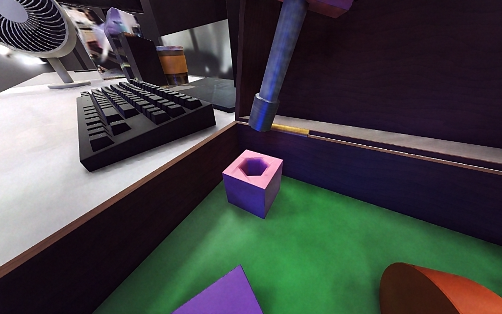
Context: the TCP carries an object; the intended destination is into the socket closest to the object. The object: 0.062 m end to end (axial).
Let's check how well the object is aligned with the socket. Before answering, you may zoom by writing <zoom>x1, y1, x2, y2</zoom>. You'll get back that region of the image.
<zoom>170, 0, 390, 220</zoom>
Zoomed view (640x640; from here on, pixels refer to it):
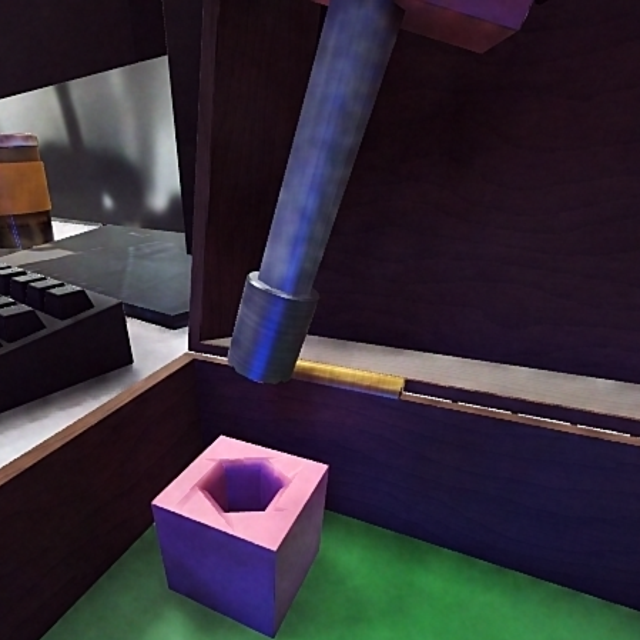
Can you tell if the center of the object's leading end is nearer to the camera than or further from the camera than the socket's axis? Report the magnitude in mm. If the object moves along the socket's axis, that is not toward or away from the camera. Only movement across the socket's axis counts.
Further, 3.1 mm
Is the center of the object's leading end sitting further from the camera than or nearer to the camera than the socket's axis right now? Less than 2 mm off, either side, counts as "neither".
Further
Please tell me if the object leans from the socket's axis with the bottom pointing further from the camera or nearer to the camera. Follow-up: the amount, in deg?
Further, 1°
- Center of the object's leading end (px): [259, 367]
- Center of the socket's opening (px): [243, 483]
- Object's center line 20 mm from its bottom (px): [296, 241]
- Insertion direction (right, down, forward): [0.04, 0.81, 0.59]
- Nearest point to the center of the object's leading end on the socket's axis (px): [239, 376]
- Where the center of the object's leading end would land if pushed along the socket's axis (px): [259, 473]
